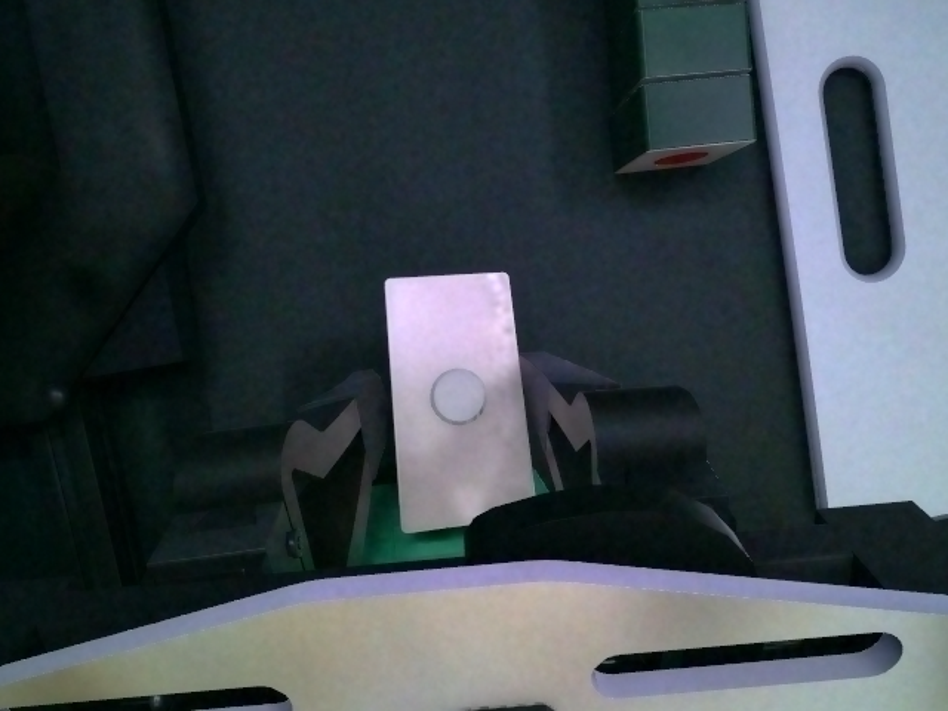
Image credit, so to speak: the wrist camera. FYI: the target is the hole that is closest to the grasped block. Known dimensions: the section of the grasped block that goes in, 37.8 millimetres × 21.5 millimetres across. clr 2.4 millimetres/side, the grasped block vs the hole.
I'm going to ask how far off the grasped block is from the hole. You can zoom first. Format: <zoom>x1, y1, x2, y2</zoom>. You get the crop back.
<zoom>270, 230, 730, 690</zoom>
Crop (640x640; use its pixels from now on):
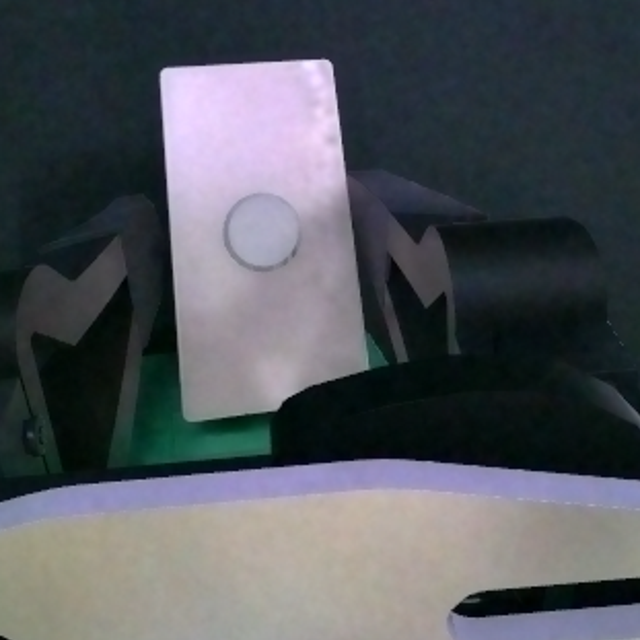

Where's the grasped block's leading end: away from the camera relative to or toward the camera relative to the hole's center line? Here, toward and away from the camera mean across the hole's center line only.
away

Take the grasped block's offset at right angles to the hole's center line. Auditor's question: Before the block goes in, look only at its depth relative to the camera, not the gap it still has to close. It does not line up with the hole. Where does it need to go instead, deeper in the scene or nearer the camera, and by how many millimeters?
Nearer the camera, 2.8 mm

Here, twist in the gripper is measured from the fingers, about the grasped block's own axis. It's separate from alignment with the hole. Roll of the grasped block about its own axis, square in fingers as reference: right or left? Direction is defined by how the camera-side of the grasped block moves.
right

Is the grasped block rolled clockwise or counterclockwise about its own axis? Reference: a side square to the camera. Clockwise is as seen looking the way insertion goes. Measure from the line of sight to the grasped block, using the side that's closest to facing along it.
counterclockwise

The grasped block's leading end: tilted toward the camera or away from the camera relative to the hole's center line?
toward
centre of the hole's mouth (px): (270, 423)
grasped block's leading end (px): (272, 407)
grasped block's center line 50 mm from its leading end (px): (253, 170)
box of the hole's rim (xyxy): [162, 392, 384, 459]
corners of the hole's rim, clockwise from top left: (171, 413), (363, 392), (384, 434), (162, 459)
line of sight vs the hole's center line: 71 deg
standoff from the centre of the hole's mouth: 2.3 mm
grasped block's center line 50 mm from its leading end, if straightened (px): (249, 168)
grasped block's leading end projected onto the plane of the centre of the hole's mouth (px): (273, 418)
